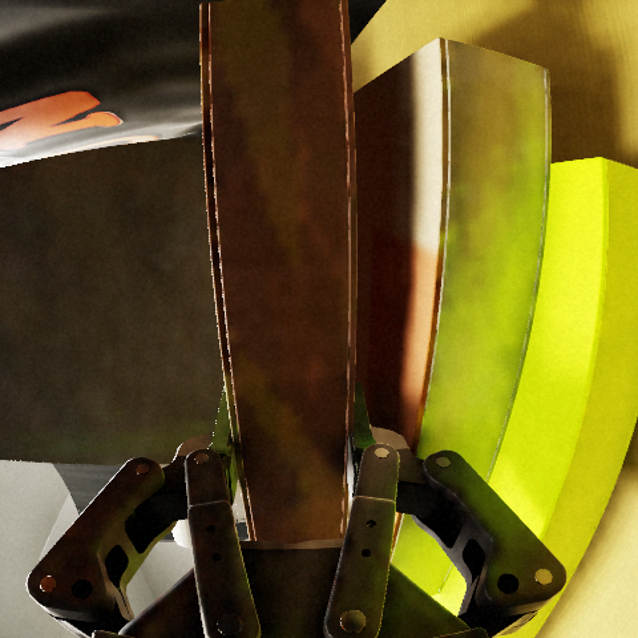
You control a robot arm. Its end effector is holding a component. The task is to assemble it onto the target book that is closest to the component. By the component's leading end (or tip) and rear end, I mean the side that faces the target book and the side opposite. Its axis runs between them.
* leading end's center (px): (319, 339)
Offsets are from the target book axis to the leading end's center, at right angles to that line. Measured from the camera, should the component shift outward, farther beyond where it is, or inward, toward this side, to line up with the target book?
Inward
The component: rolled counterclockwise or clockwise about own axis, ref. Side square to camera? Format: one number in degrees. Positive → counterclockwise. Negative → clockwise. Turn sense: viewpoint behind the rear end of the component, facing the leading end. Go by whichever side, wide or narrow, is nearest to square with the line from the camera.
-23
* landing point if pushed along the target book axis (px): (340, 337)
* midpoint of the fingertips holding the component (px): (292, 403)
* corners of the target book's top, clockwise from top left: (314, 120), (438, 34), (371, 612), (313, 433)
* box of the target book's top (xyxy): [313, 34, 438, 612]
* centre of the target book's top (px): (346, 341)
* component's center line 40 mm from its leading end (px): (244, 343)
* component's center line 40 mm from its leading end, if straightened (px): (243, 344)
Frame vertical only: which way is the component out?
Toward the top
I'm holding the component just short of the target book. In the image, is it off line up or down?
up
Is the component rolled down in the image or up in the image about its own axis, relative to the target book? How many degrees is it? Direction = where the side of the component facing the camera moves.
up, 1°
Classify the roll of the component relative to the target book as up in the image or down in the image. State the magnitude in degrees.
up, 1°
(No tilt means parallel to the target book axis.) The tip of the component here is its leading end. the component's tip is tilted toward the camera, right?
yes
